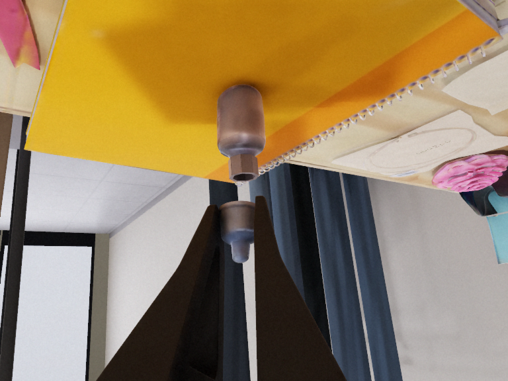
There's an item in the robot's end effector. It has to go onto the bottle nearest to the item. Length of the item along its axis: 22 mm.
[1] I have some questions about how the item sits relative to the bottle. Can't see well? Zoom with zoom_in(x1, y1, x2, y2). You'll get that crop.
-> zoom_in(140, 120, 310, 290)
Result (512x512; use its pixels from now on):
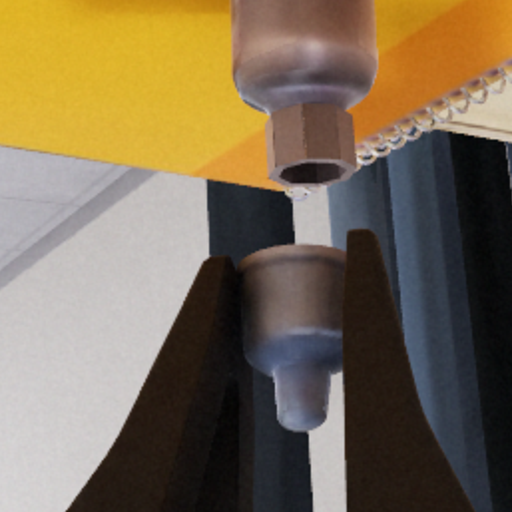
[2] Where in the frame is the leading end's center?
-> (298, 270)
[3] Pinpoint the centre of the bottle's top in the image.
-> (312, 173)
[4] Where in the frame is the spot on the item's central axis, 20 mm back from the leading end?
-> (301, 411)
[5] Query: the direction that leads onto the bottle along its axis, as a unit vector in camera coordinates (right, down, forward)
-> [-0.08, -0.95, 0.29]
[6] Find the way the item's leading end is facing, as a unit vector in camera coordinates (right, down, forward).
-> [-0.04, -0.87, 0.49]
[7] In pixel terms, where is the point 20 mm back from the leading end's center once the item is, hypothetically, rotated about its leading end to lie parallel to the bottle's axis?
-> (308, 418)
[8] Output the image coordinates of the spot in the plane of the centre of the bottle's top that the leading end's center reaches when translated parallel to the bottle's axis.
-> (291, 167)
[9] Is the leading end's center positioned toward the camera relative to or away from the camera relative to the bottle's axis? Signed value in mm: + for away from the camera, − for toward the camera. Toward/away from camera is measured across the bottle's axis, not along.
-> -3.4
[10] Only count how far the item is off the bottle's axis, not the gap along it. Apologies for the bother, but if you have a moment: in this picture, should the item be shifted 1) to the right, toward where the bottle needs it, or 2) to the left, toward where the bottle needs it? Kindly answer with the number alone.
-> 1
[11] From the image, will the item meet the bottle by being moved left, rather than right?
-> No
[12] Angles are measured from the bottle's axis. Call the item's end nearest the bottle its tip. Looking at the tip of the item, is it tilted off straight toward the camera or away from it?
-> Away
